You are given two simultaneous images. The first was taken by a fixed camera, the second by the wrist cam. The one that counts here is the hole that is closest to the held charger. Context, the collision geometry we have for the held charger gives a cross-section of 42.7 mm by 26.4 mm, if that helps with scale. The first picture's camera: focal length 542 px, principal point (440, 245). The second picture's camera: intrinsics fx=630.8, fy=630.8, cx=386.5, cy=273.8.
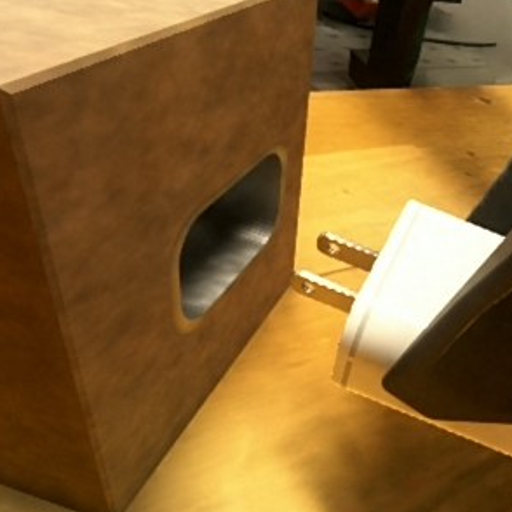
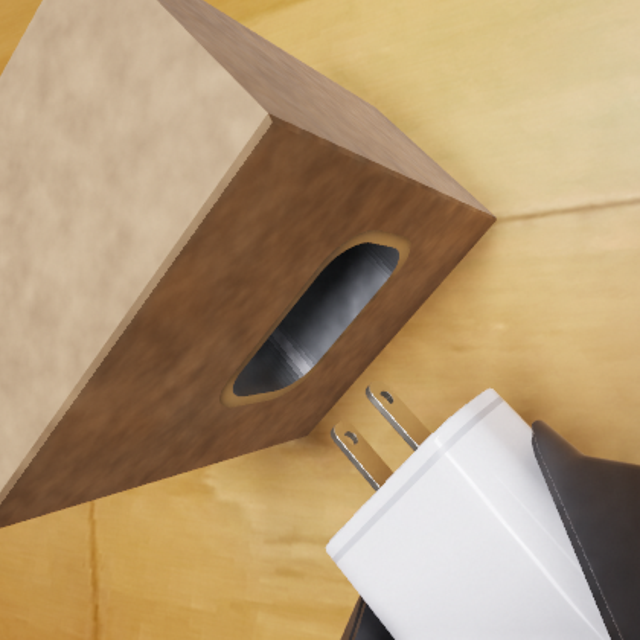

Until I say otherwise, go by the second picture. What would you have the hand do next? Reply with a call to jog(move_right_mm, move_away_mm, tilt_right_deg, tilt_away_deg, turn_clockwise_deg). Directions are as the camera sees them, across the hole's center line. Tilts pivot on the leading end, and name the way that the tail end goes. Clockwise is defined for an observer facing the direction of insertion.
jog(5.3, 0.4, -1, -4, 9)
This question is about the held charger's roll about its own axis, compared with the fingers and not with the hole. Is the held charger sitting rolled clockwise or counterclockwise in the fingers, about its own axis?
Counterclockwise
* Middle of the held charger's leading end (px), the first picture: (305, 258)
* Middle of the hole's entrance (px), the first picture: (237, 231)
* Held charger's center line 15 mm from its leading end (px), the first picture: (368, 284)
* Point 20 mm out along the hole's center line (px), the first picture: (319, 258)
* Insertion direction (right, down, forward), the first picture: [-0.95, -0.31, 0.05]
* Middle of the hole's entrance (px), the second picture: (318, 322)
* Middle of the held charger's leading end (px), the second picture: (353, 405)
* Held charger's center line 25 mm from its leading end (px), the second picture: (440, 505)
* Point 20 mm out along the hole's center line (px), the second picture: (379, 393)
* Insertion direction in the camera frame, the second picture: [-0.64, -0.67, 0.37]
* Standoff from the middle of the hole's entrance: 18.5 mm
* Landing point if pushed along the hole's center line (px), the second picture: (298, 338)
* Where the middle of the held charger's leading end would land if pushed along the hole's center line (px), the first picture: (226, 232)
